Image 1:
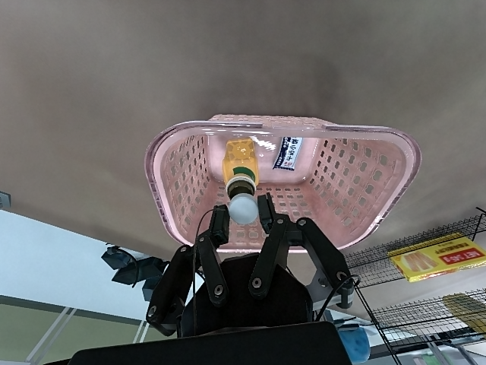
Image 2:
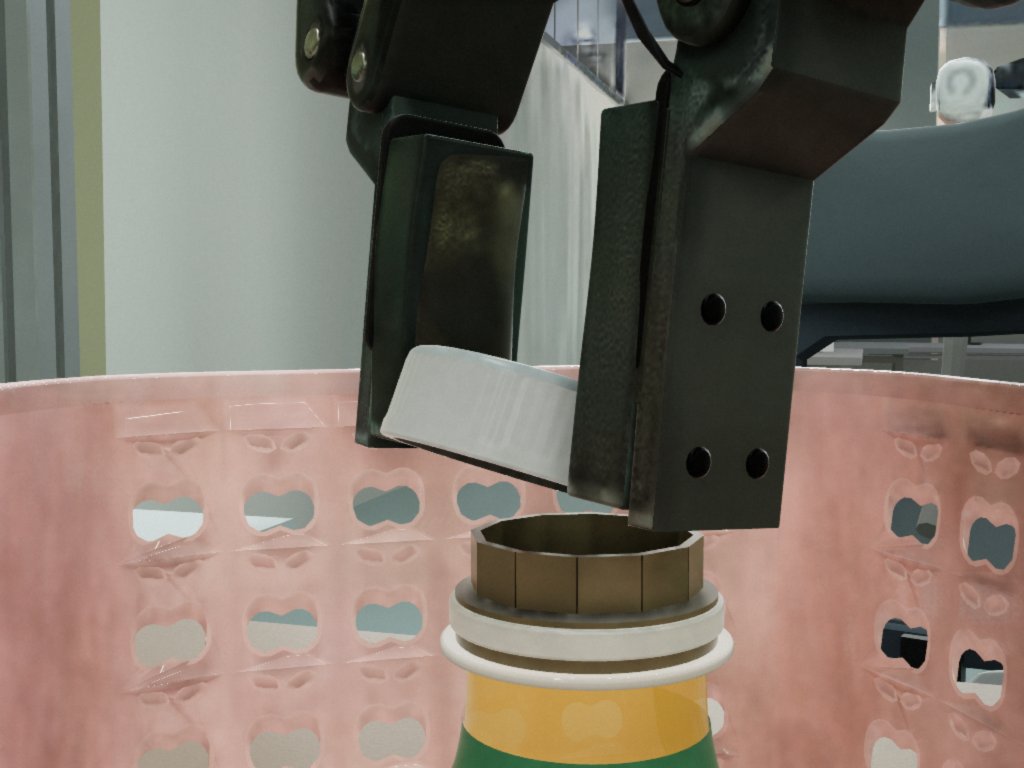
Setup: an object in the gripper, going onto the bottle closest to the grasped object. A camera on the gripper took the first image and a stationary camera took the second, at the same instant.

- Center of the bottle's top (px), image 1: (240, 195)
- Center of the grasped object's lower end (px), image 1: (244, 207)
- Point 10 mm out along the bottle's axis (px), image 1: (241, 200)
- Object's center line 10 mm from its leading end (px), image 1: (243, 210)
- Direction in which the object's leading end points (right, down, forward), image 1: [0.07, -0.25, 0.97]
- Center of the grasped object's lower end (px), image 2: (515, 474)
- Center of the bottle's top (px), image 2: (585, 532)
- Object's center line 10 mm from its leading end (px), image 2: (536, 404)
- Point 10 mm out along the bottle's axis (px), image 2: (586, 463)
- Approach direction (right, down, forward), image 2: [0.00, 1.00, 0.08]
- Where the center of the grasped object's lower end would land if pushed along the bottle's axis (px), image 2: (515, 542)
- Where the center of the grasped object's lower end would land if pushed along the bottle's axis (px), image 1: (243, 202)
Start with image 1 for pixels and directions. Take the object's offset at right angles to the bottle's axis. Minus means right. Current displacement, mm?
-3.8 mm
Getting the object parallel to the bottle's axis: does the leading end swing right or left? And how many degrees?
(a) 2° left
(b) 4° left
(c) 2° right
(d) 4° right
b
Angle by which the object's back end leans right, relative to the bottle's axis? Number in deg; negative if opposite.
-4
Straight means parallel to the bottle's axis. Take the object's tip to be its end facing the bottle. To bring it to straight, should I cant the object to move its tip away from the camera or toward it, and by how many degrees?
Tip toward the camera, 19°
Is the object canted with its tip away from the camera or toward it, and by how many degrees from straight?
Tip away from the camera, 19°
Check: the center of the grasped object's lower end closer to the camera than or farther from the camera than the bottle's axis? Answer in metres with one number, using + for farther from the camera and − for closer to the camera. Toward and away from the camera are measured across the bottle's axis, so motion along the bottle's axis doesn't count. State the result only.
0.0118
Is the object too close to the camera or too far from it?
Too far
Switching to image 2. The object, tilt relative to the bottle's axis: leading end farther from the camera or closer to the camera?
Closer
